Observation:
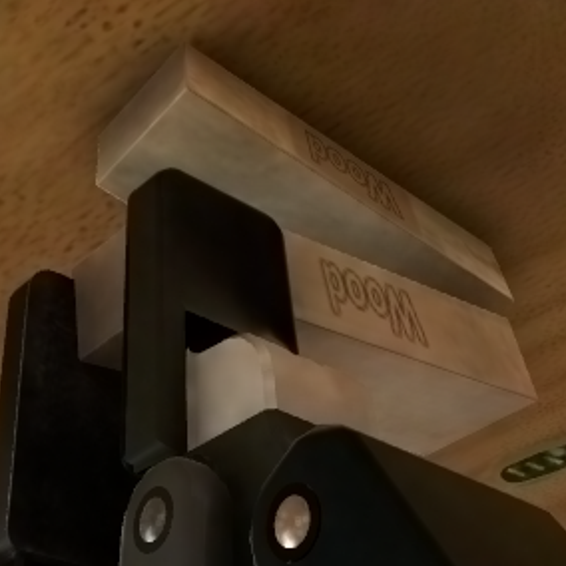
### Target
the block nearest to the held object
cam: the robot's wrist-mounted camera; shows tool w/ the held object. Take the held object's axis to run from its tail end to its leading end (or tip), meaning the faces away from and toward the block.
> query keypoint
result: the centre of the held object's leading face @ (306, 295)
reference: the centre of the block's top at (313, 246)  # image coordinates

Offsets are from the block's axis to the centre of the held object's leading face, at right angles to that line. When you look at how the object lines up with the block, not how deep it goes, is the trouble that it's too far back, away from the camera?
No
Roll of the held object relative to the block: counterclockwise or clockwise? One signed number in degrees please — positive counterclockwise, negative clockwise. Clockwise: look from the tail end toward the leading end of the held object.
-1
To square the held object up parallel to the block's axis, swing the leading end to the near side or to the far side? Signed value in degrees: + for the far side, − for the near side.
18
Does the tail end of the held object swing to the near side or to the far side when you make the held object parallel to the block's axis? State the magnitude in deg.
18° to the near side
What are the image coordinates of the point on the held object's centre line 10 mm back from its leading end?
(320, 354)
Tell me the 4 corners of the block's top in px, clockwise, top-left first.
(185, 83), (518, 301), (418, 381), (91, 186)
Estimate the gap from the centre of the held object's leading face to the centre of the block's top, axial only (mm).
13.9
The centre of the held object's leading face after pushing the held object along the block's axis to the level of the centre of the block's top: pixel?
(295, 236)
